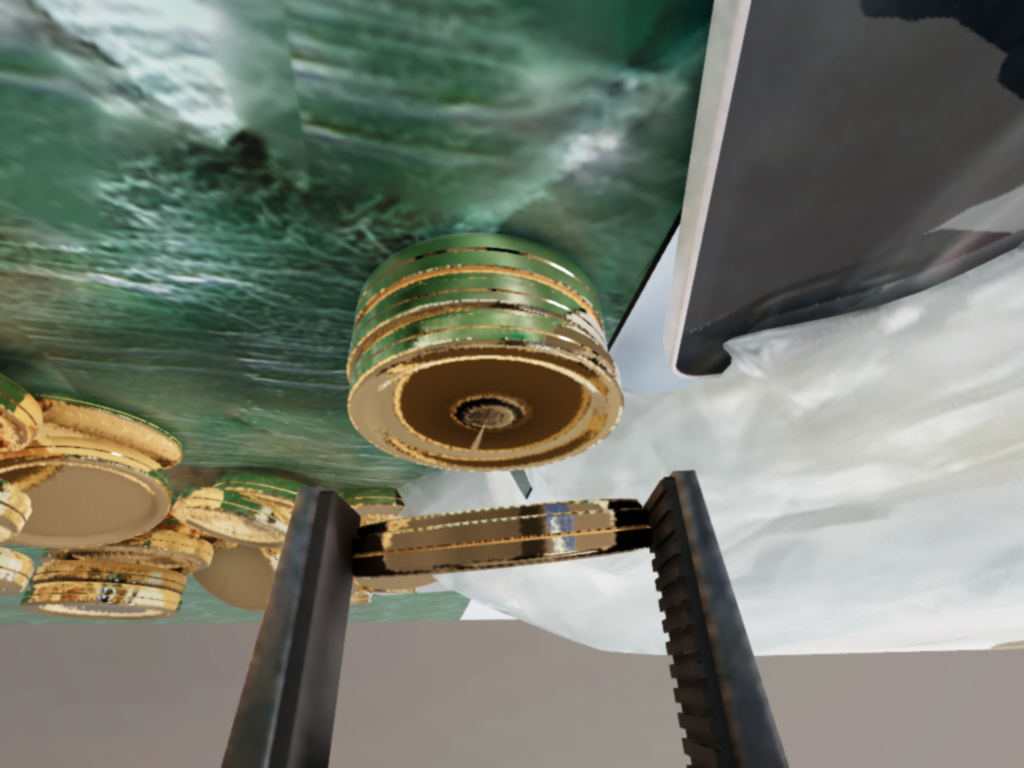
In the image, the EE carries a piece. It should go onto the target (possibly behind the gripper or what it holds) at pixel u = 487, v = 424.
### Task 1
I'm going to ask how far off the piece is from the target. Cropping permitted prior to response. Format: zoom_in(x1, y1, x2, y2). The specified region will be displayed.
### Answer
zoom_in(230, 220, 720, 710)
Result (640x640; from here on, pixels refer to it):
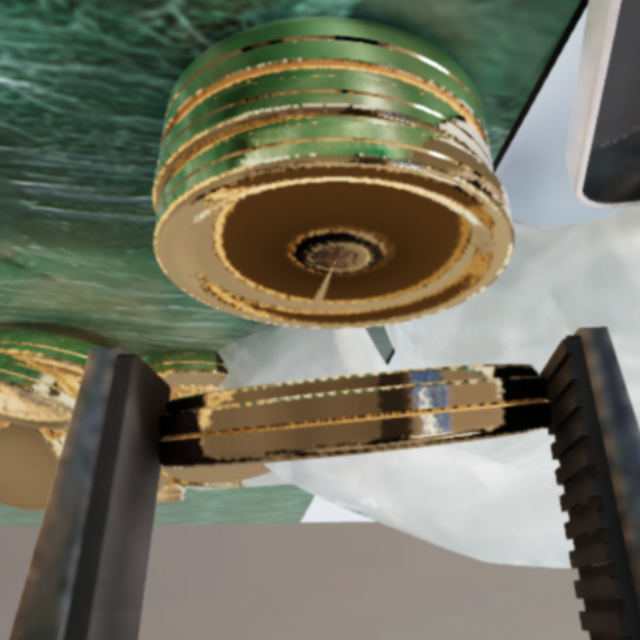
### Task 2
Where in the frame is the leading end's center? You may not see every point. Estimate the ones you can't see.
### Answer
(354, 386)
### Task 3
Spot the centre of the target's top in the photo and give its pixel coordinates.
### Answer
(336, 267)
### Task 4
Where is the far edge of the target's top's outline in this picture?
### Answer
(339, 331)
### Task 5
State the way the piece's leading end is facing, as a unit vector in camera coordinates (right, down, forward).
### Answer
[-0.10, -0.95, 0.31]
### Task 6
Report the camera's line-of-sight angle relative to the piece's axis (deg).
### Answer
87°
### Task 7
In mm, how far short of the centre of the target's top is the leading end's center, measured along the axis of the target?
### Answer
23 mm
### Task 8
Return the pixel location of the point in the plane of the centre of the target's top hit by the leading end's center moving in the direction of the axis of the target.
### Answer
(352, 280)
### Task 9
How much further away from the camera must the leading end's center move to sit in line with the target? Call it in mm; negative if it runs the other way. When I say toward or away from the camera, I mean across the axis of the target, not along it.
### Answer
-7
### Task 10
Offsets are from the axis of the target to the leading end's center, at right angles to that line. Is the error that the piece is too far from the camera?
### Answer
Yes
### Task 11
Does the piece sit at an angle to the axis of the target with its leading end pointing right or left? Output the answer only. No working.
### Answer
left
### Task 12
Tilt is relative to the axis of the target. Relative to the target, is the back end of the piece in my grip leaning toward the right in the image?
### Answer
Yes
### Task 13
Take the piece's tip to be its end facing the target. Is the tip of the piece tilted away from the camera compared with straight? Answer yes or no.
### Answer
no
